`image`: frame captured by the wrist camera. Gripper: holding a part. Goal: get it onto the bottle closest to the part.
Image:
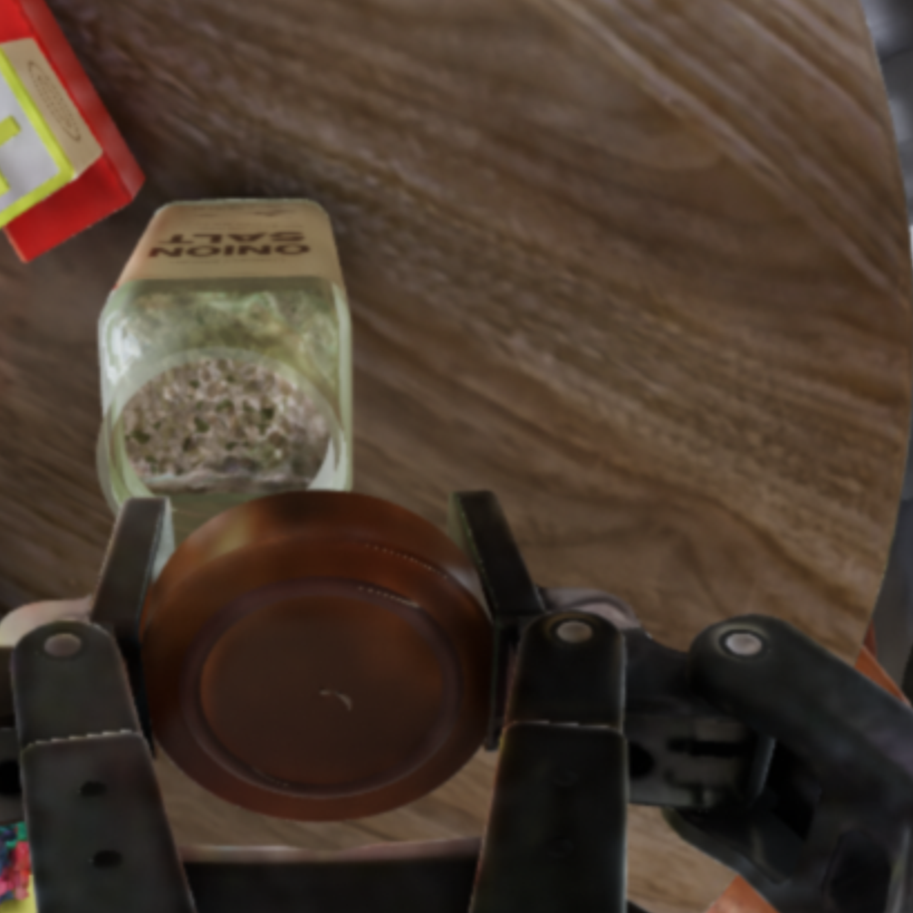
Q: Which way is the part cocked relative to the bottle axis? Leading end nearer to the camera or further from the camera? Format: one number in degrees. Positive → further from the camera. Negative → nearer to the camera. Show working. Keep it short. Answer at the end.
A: Leading end at (319, 640)
10 mm back along its center line: (321, 685)
If it were straight, that would be at (321, 686)
The difference has a component of 0.9 px nearer to the camera
At about 6.37 px/mm, that's 0.9 / 6.37 = 0.1 mm
Its rear end leans asin(0.1 / 10) = 1° that way, so its leading end points further from the camera
=> 1
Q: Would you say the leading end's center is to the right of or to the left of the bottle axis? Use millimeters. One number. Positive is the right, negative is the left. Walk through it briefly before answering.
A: Leading end at (319, 640), bottle at (221, 465)
Gap along the axis ≈ 31.7 mm
Pushed straight on, it lands at (311, 526)
Its miss has a component of 92.2 px to the right
Scale that way ≈ 6.49 px/mm
Offset = 92.2 / 6.49 = 14.2 mm
=> 14.2
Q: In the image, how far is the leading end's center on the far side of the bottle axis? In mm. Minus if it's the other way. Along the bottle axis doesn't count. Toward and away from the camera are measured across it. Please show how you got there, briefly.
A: Leading end at (319, 640), bottle at (221, 465)
Gap along the axis ≈ 31.7 mm
Pushed straight on, it lands at (311, 526)
Its miss has a component of 59.5 px further from the camera
Scale that way ≈ 5.72 px/mm
Offset = 59.5 / 5.72 = 10.4 mm
=> 10.4
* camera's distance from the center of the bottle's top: 16.5 cm
